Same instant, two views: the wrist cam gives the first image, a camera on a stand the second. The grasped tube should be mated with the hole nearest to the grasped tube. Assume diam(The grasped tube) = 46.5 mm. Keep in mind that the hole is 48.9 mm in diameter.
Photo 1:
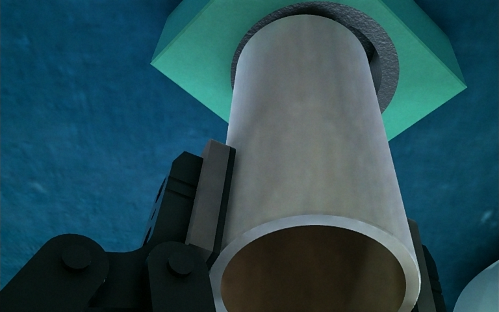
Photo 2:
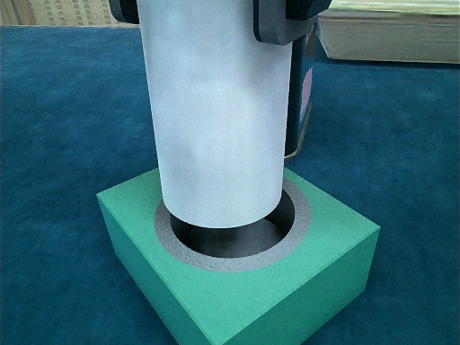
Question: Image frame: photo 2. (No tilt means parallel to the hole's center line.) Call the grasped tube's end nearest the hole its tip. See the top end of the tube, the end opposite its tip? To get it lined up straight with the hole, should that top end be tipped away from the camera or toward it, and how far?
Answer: Toward the camera, 3.5 degrees.

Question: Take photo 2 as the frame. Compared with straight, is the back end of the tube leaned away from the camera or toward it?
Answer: Away from the camera

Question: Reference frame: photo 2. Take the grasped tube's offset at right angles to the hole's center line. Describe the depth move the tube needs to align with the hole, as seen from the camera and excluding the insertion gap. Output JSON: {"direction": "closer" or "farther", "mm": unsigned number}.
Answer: {"direction": "closer", "mm": 5.6}

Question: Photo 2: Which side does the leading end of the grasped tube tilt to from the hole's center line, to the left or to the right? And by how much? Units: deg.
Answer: 2.2° left
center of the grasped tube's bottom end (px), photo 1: (301, 77)
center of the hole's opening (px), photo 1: (313, 79)
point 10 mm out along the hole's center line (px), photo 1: (313, 94)
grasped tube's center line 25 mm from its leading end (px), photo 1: (303, 115)
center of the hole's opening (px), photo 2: (232, 210)
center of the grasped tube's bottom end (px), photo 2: (222, 189)
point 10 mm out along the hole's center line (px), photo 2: (231, 190)
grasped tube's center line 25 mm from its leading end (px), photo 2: (220, 132)
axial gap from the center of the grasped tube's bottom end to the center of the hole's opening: 6.4 mm
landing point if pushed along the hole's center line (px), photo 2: (223, 201)
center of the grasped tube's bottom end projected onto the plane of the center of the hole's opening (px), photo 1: (301, 67)
